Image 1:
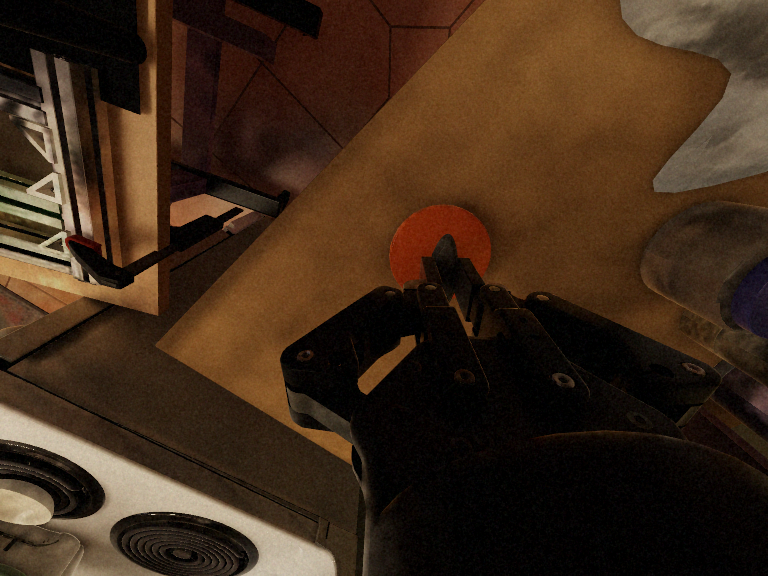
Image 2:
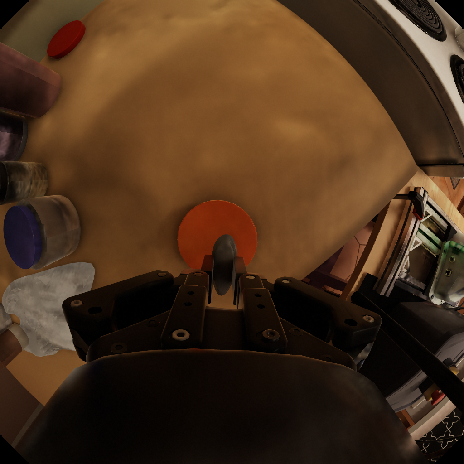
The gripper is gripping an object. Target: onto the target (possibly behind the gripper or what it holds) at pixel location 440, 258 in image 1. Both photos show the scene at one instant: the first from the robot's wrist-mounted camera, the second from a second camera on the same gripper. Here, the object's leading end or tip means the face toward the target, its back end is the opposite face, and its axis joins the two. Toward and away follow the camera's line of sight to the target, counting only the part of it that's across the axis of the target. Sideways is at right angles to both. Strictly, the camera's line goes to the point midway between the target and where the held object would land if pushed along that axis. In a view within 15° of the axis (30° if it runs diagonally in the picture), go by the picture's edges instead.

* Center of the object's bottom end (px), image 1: [442, 274]
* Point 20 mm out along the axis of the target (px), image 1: [445, 268]
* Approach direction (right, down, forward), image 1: [0.01, -0.45, 0.89]
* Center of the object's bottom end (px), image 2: [223, 266]
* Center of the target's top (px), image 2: [216, 241]
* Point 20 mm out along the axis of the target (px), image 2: [215, 247]
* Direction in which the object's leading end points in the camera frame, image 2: [-0.02, -0.22, 0.97]
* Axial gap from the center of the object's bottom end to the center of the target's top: 0.047 m
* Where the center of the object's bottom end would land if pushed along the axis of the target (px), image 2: [224, 249]
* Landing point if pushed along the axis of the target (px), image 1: [430, 248]
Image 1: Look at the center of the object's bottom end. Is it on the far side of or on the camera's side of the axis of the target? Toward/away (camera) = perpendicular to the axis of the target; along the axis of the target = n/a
Camera's side
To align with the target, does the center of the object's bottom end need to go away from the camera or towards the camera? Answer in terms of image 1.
Away
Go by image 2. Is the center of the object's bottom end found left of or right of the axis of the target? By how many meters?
Right, 0.008 m
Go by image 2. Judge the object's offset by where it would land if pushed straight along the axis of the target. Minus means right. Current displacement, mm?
-8 mm
